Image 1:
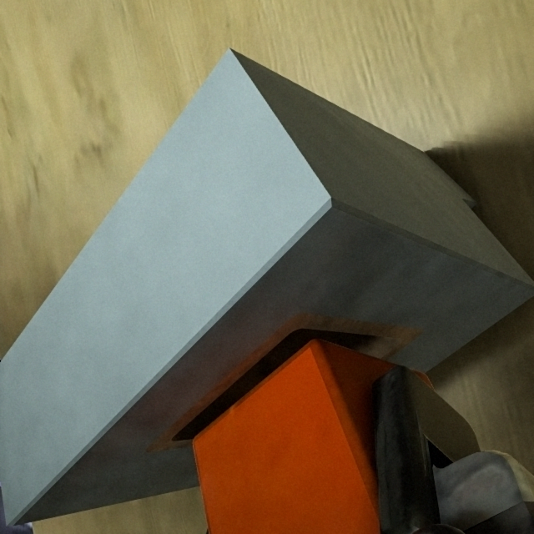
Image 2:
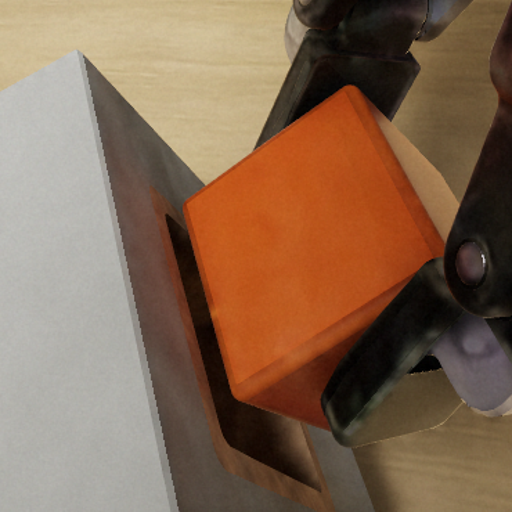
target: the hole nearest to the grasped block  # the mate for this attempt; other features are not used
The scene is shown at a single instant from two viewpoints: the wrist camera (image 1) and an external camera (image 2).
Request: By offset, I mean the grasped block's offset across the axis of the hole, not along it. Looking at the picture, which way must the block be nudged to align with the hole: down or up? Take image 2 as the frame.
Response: Down
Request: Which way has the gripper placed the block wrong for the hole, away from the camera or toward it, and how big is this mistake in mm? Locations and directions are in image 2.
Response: Away from the camera, 0.9 mm.
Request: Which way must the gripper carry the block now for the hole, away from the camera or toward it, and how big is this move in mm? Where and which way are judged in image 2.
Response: Toward the camera, 0.9 mm.
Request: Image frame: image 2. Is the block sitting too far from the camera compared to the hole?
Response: Yes
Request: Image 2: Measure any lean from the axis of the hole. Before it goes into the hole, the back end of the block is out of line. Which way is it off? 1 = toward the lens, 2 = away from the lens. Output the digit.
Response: 1
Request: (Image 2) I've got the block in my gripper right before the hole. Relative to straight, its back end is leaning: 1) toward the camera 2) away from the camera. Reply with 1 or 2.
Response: 1
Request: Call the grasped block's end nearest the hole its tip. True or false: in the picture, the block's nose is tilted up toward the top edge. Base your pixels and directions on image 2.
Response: False
